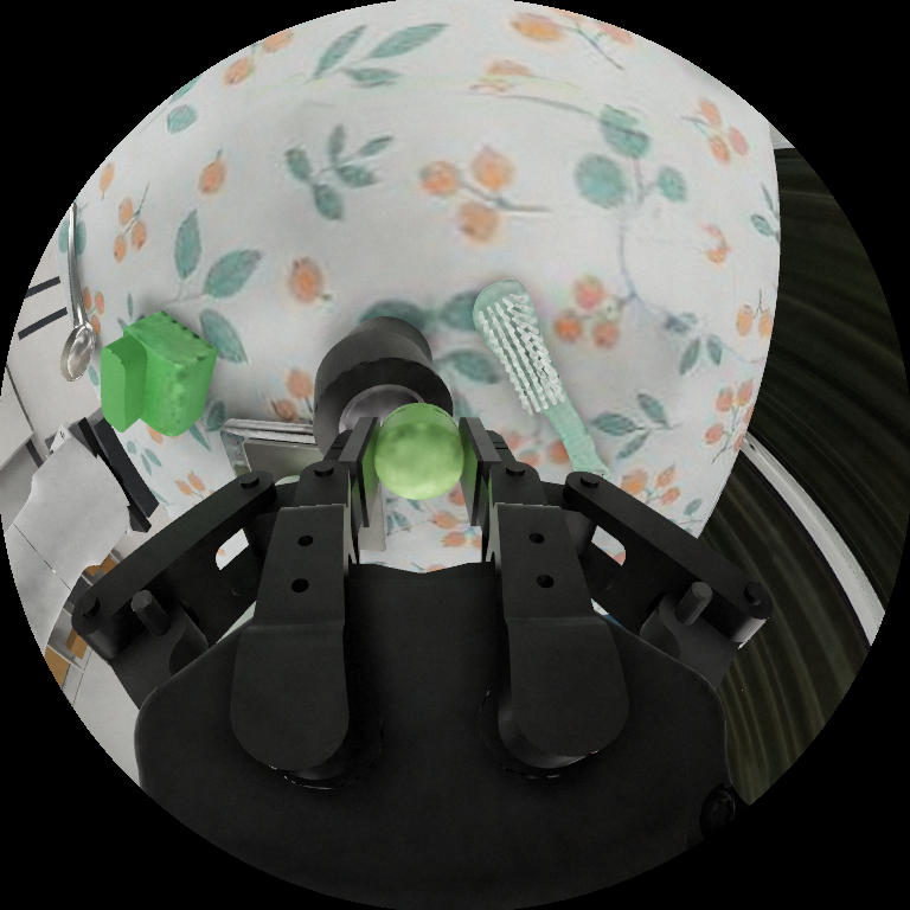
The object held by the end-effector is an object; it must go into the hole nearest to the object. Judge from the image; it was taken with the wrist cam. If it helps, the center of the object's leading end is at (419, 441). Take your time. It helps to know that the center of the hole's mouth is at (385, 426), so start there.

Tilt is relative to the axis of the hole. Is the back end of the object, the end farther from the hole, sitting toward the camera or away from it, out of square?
Toward the camera
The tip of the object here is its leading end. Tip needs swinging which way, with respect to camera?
Toward the camera.
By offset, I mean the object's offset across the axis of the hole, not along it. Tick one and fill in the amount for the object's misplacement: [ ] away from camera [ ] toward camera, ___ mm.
Away from camera, 2.8 mm
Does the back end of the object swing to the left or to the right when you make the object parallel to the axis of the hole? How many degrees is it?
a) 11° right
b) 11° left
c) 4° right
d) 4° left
a
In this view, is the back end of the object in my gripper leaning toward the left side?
Yes
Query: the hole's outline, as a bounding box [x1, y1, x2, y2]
[343, 388, 425, 458]
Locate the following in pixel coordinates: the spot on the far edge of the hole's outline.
(396, 455)
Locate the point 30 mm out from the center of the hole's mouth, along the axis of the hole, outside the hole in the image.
(401, 477)
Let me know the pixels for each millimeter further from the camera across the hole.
2.1
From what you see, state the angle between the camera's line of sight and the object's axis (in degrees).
26°
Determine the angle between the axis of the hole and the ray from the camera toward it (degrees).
35°
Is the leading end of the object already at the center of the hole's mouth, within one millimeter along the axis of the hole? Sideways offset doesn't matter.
No
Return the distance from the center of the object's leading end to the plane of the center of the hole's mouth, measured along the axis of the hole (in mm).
12.8 mm
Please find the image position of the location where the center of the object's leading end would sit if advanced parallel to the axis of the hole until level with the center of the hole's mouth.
(411, 422)
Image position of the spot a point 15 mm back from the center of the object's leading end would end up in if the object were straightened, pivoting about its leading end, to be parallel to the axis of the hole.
(430, 468)
